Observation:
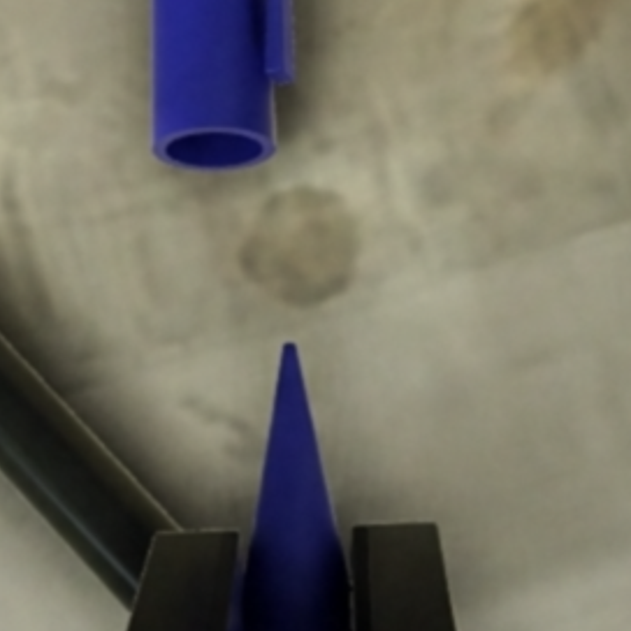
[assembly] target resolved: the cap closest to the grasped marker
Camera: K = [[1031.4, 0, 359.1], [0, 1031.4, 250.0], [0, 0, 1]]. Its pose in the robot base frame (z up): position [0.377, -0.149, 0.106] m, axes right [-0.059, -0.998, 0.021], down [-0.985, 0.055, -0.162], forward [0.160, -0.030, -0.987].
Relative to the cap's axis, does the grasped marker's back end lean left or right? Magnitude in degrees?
1° left
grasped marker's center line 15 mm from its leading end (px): (294, 530)
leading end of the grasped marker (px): (289, 342)
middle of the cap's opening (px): (214, 150)

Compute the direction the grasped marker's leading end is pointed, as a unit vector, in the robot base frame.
[1.00, -0.02, -0.09]
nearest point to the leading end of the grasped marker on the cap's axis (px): (220, 363)

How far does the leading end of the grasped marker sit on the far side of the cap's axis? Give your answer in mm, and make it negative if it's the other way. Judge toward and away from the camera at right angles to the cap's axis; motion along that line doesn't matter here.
-9

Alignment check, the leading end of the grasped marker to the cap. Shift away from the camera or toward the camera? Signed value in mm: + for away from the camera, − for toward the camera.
9

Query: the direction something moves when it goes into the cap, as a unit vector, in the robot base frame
[1.00, 0.00, -0.10]
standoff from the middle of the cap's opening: 21 mm

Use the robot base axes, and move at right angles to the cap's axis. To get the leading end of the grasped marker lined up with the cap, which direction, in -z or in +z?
-z
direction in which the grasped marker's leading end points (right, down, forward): [-0.05, -0.97, 0.25]
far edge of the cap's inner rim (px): (216, 166)
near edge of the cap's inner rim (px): (212, 132)
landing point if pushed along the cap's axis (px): (279, 110)
